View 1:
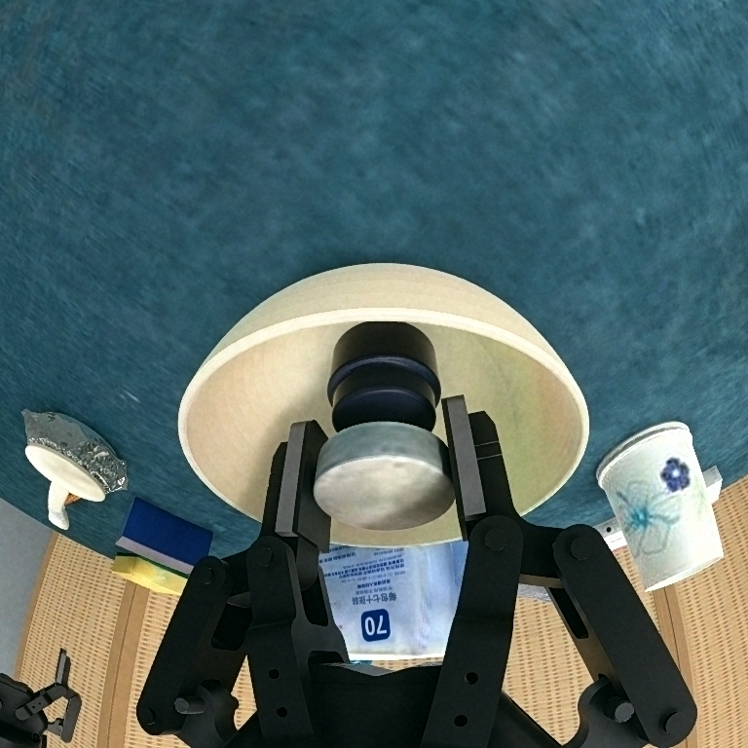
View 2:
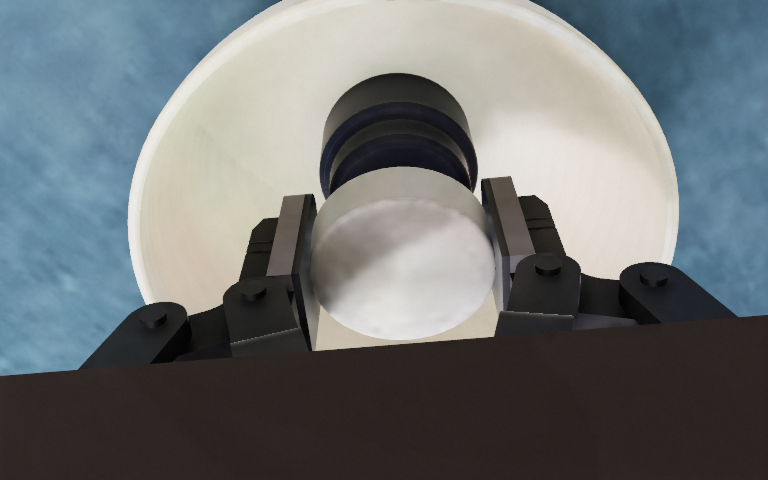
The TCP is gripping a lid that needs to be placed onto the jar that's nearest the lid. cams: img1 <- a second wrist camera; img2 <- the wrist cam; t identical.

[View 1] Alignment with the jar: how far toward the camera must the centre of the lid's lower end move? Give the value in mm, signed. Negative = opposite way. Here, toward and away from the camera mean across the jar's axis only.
-0.4
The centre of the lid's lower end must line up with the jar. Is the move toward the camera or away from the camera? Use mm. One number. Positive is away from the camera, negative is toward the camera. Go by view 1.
0.4
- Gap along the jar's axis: 15.3 mm
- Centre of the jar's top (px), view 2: (400, 202)
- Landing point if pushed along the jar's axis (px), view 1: (385, 425)
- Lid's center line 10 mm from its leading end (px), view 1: (384, 493)
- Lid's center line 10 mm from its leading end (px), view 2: (402, 268)
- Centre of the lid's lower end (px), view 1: (385, 465)
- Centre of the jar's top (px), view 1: (383, 425)
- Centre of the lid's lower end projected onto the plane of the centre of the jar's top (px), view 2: (398, 203)
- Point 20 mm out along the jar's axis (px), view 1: (383, 479)
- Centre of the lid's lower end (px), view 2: (400, 239)
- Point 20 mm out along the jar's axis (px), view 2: (404, 249)
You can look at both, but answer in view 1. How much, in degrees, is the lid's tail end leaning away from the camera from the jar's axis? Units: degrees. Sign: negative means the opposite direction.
-4.8
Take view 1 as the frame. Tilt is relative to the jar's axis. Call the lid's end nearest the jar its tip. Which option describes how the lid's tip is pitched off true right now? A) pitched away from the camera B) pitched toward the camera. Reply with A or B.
A
